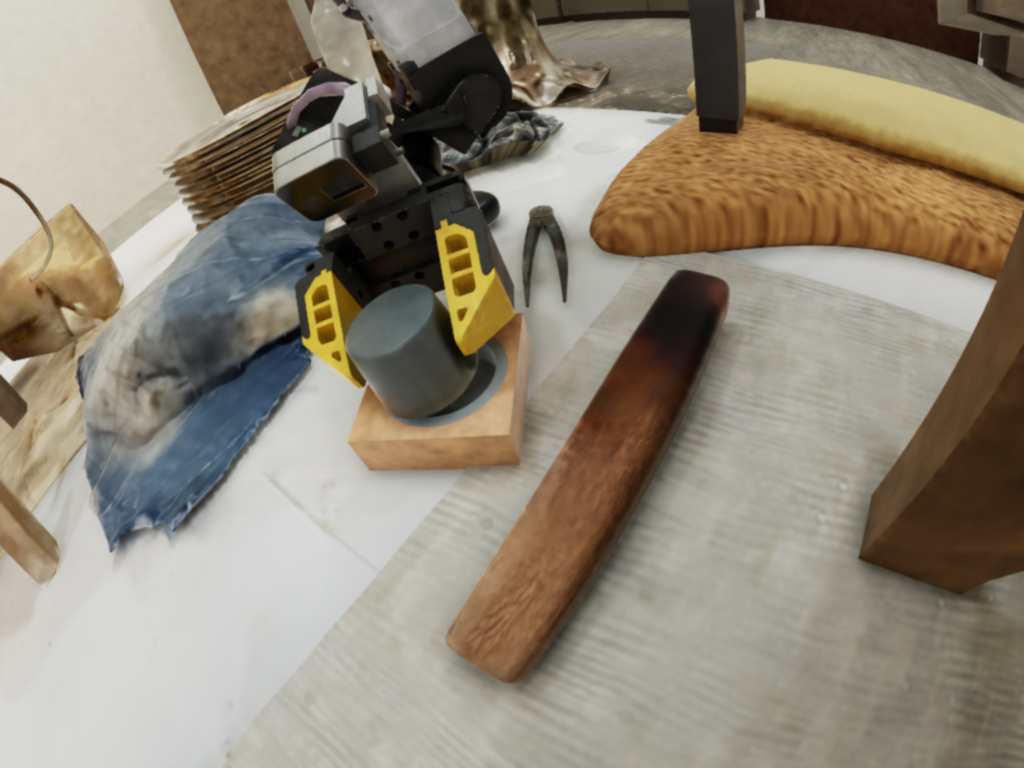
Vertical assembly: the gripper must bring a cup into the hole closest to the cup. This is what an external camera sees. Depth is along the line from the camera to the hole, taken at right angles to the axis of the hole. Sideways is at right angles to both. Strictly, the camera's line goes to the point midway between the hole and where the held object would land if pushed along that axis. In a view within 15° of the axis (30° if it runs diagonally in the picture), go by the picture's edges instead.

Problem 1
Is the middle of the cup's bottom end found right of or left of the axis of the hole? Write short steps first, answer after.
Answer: Leading end at [428, 373], hole at [442, 373]
Gap along the axis ≈ 4.7 mm
Pushed straight in, it lands at [431, 379]
Its miss has a component of 12.7 px left
Scale that way ≈ 1.82 px/mm
Offset = 12.7 / 1.82 = 7.0 mm
So: left
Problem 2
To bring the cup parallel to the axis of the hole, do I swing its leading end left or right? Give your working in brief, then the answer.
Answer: Leading end at [428, 373]
30 mm back along its center line: [400, 336]
If it were straight, that would be at [409, 332]
The difference has a component of 9.0 px left
At about 1.99 px/mm, that's 9.0 / 1.99 = 4.5 mm
Its upper end leans asin(4.5 / 30) = 9° that way, so its leading end points right
So: left
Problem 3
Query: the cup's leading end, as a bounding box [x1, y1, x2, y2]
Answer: [382, 333, 478, 419]
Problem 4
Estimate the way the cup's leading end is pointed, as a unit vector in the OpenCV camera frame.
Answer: [0.35, 0.60, 0.72]
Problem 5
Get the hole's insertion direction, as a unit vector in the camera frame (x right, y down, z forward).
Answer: [0.21, 0.67, 0.72]
